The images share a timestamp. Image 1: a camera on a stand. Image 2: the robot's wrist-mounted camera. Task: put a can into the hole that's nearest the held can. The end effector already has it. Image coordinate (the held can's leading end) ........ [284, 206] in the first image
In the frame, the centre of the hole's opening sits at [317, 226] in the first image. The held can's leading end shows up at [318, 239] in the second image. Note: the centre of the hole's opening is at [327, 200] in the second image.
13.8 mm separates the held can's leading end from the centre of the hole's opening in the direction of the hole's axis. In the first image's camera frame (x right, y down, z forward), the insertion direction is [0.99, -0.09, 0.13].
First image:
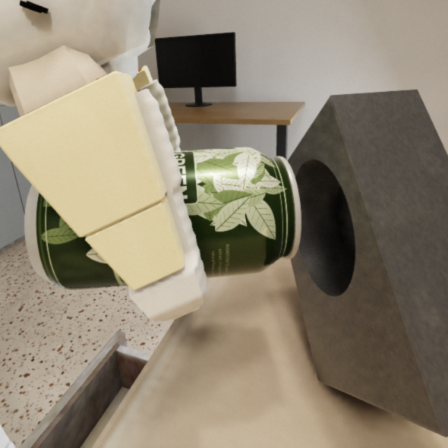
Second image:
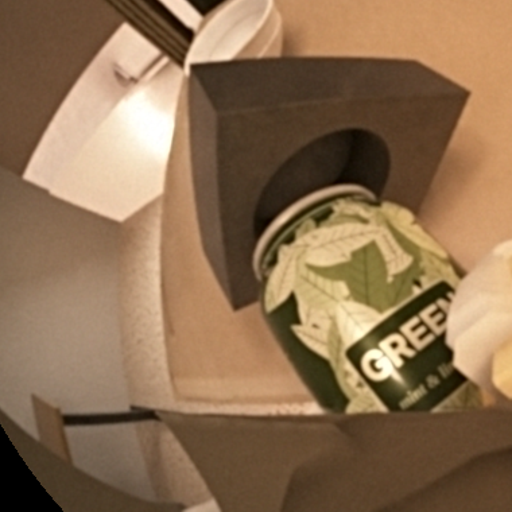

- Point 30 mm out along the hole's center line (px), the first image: [261, 232]
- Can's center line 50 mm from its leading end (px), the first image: [191, 213]
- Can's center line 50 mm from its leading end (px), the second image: [399, 345]
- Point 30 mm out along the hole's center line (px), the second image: [372, 249]
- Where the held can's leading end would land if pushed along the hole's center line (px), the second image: [299, 216]
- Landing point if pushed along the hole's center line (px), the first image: [308, 204]

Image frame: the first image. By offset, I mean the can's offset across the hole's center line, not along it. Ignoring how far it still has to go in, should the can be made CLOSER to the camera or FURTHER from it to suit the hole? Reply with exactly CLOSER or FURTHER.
CLOSER

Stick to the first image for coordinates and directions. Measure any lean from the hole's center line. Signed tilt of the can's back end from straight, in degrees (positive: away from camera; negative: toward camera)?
+3°

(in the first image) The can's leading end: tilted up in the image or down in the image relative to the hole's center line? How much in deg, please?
Down, 2°

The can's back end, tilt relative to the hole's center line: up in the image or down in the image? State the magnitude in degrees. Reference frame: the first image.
Up, 2°
